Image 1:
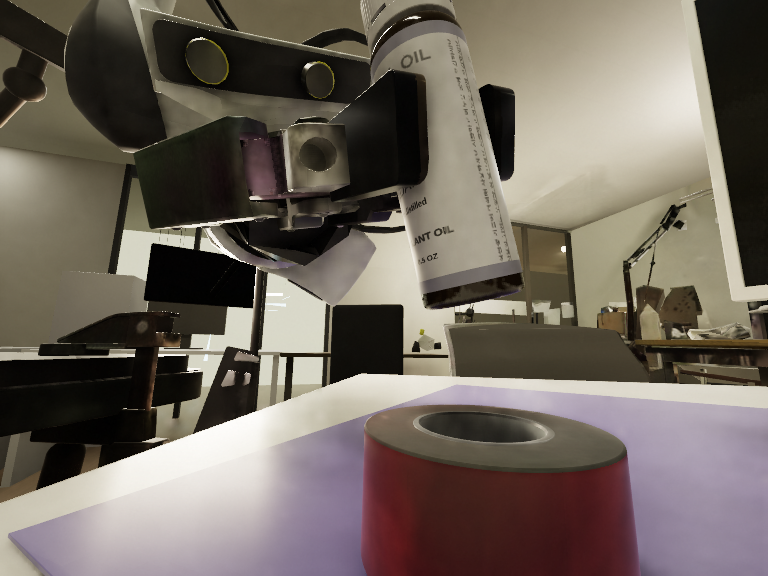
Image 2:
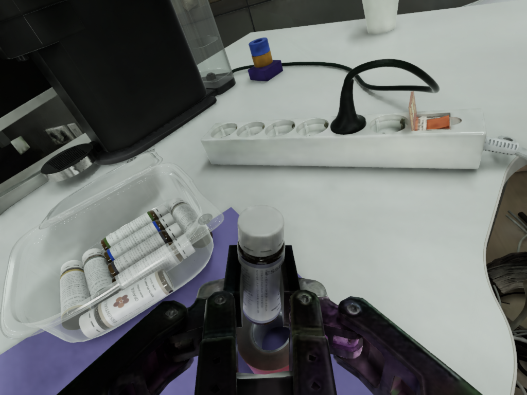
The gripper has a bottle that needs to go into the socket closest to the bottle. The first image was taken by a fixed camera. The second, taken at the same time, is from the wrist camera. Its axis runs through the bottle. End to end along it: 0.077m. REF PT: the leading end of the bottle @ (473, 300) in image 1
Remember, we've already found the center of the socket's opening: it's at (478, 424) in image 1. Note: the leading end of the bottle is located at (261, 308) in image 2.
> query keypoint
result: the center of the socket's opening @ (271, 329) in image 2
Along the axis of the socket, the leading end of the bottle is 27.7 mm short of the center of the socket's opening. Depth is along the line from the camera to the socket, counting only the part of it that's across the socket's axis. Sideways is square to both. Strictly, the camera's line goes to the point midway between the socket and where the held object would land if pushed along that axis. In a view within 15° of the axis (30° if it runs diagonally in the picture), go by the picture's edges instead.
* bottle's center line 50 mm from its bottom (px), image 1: (426, 98)
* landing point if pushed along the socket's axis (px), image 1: (477, 425)
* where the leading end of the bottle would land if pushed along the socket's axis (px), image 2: (272, 328)
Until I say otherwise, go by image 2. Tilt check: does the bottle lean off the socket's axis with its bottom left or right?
left
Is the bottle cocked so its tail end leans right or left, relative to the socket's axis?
right
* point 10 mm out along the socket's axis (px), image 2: (267, 322)
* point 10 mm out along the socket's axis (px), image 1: (476, 378)
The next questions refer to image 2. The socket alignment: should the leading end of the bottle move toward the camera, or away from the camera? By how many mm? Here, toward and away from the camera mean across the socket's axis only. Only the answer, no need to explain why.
toward, 0.2 mm
